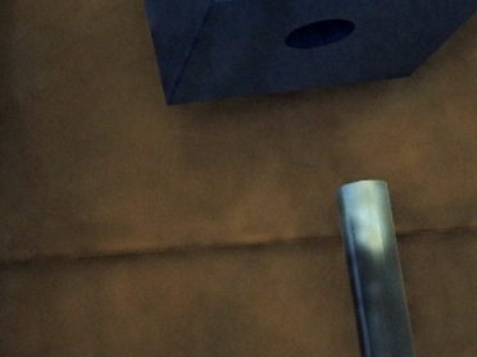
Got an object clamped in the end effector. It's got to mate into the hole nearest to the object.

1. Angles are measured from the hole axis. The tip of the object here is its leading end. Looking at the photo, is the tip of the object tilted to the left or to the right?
To the right.
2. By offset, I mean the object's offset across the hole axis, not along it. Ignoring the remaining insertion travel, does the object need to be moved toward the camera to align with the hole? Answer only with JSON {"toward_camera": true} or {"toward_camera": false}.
{"toward_camera": true}
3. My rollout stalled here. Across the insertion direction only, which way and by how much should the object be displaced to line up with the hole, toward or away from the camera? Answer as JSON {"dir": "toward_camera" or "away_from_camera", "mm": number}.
{"dir": "toward_camera", "mm": 1.8}
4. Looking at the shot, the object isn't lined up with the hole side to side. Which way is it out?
Right
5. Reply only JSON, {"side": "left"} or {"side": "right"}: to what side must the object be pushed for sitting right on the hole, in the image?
{"side": "left"}
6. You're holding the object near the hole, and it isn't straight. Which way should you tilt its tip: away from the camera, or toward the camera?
toward
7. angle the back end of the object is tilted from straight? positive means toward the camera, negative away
+2°
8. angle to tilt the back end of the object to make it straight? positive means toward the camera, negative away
-2°
